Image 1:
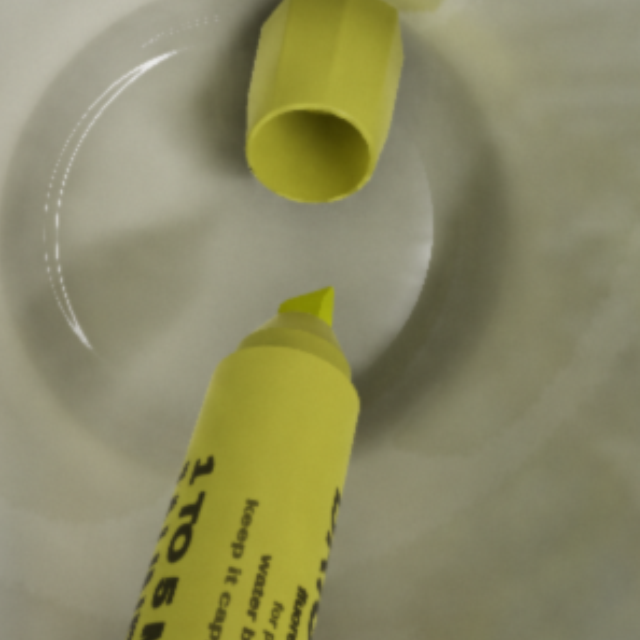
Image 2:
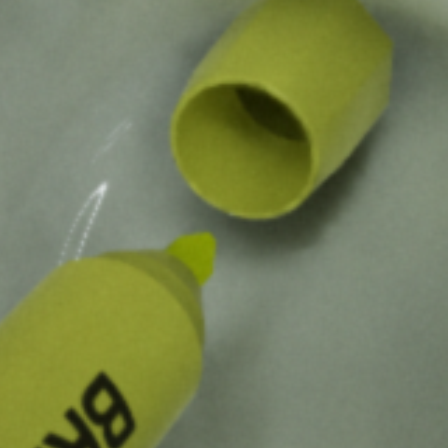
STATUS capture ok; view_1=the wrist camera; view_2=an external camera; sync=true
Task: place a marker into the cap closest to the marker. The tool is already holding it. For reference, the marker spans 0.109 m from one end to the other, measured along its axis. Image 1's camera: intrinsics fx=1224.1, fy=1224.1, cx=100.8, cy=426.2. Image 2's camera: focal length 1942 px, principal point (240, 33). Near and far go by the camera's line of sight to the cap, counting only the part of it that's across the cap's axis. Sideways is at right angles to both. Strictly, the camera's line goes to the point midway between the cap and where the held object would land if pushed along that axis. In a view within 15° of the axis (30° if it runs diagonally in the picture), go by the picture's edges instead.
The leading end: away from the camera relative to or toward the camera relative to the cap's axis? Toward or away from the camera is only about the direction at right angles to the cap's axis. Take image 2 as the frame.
toward
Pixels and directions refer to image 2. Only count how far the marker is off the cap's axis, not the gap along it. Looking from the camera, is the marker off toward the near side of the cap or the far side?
Near side
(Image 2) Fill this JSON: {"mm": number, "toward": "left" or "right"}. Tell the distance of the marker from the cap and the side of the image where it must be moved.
{"mm": 2.3, "toward": "left"}
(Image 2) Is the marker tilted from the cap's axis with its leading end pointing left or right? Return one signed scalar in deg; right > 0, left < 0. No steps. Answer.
3
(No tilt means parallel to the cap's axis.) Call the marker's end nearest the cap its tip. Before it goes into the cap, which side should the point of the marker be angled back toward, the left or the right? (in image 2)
It should be angled back toward the left.
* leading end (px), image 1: (317, 289)
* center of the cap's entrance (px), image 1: (309, 156)
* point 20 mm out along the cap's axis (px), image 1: (286, 274)
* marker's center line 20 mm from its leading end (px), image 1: (281, 425)
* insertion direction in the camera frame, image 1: [0.23, -0.80, 0.56]
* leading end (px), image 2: (199, 246)
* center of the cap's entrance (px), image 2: (242, 149)
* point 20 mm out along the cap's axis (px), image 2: (168, 245)
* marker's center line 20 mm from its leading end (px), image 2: (97, 363)
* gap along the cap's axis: 21.2 mm
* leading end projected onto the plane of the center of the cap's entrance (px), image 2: (276, 143)
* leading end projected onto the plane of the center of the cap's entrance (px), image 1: (339, 163)
